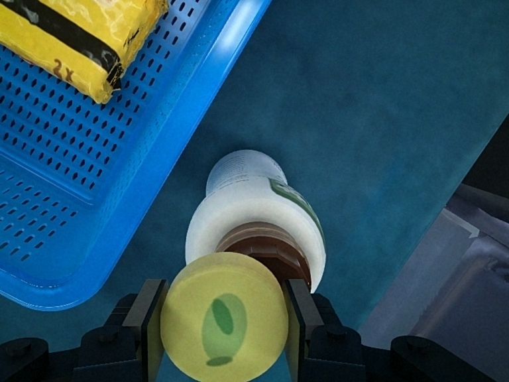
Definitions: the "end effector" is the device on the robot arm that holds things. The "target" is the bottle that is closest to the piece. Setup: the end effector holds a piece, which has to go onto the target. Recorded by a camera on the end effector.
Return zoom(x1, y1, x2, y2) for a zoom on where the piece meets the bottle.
zoom(60, 92, 350, 382)
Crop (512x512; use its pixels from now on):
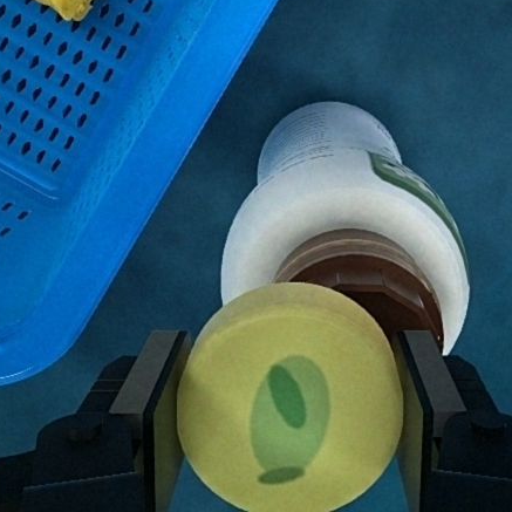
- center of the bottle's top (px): (357, 365)
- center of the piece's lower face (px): (292, 379)
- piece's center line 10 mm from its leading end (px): (290, 403)
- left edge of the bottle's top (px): (270, 370)
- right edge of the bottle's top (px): (443, 360)
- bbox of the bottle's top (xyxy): [271, 283, 442, 444]
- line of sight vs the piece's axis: 24 degrees
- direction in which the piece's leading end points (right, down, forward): [-0.04, -0.17, 0.98]
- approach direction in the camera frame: [-0.04, -0.18, 0.98]
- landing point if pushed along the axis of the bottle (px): (292, 371)
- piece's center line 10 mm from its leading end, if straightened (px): (291, 404)
